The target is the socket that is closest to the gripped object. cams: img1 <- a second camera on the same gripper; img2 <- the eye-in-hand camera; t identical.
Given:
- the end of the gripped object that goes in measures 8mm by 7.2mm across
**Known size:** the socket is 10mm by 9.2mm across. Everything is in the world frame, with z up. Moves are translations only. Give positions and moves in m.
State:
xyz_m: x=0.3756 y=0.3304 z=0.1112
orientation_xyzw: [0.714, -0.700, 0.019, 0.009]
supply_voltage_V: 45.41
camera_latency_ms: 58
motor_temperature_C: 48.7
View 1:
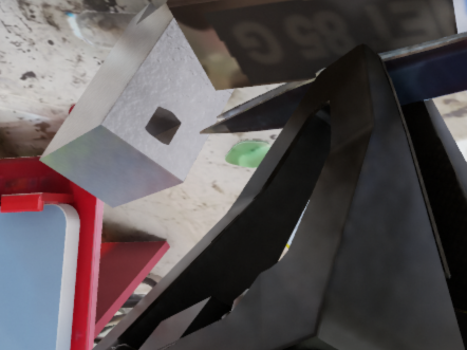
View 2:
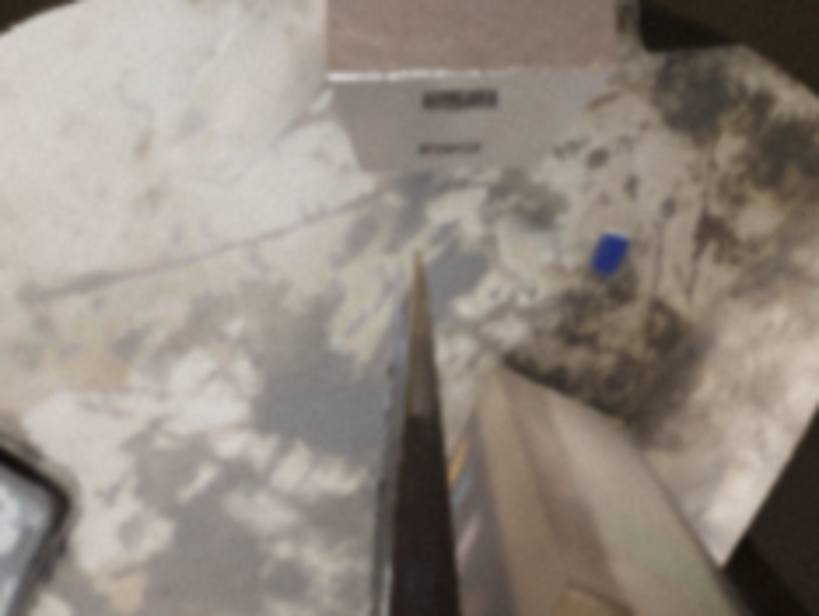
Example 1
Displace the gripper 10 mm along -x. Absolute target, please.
x=0.3656 y=0.3304 z=0.1112
